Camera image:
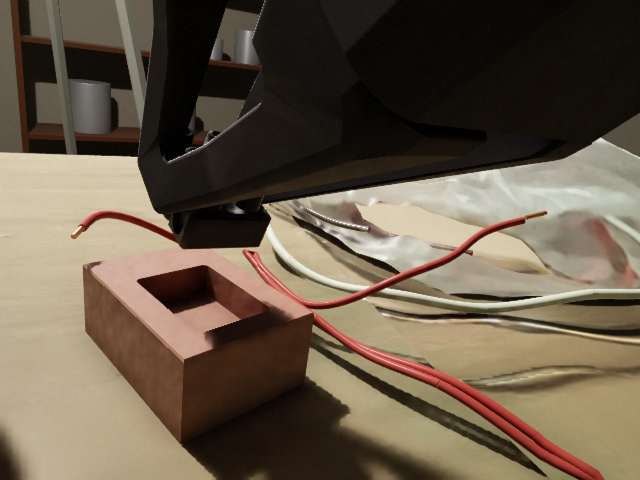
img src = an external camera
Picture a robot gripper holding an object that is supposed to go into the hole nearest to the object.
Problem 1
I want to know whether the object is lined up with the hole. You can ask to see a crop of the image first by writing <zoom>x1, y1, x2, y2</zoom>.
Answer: <zoom>20, 130, 310, 420</zoom>
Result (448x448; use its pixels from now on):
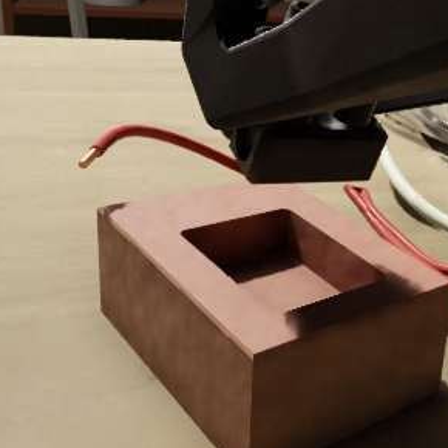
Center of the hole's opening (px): (281, 253)
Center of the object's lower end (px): (276, 126)
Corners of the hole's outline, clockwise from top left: (176, 231), (286, 207), (390, 277), (273, 315)
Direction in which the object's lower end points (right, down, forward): [-0.39, 0.78, 0.49]
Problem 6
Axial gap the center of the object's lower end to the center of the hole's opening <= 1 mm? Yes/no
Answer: No
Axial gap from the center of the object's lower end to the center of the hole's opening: 25 mm
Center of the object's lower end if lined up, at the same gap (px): (288, 122)
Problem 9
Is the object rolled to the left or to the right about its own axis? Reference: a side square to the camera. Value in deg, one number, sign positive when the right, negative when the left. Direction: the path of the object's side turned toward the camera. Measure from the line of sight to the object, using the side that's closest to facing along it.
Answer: 30.5
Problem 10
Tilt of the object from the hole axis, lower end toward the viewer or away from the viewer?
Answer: Away
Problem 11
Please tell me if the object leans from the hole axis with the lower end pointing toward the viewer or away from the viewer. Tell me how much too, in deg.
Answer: Away, 14.2°
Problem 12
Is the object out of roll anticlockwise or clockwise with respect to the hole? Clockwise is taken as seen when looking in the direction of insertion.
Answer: Clockwise
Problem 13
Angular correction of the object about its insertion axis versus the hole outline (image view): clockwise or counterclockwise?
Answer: counterclockwise
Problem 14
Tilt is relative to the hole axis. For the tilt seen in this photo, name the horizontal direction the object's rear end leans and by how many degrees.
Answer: Right, 13.1°
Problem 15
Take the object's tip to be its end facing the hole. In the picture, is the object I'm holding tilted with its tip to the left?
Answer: Yes
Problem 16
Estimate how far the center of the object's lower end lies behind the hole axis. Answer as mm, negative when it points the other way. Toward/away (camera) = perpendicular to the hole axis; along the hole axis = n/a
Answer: -3
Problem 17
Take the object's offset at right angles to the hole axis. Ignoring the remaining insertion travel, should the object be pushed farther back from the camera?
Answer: Yes.
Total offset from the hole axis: 3 mm
